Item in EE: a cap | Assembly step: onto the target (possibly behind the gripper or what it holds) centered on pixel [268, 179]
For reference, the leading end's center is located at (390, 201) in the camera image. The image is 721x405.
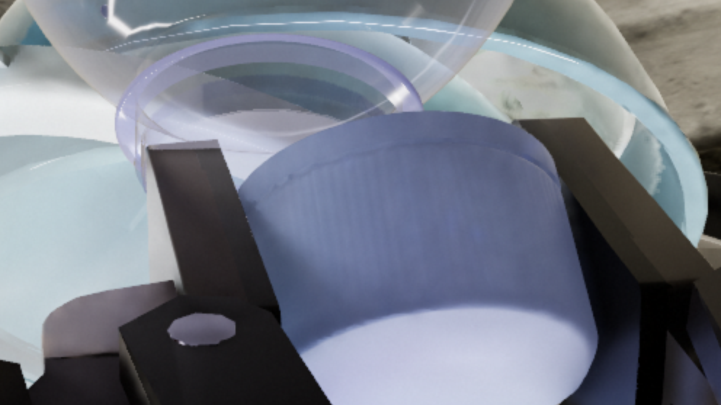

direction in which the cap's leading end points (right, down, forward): [-0.06, -0.80, 0.60]
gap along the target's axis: 5.7 mm
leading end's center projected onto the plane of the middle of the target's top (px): (387, 148)
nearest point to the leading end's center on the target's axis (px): (269, 230)
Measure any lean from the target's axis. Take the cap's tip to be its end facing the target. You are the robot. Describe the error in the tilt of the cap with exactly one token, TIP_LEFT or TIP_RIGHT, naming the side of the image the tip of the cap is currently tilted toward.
TIP_LEFT
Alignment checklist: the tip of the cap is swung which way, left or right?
left
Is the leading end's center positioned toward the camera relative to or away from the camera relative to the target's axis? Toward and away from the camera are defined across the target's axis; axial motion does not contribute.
toward
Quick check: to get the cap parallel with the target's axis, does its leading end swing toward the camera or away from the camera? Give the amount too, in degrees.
0.2 degrees toward
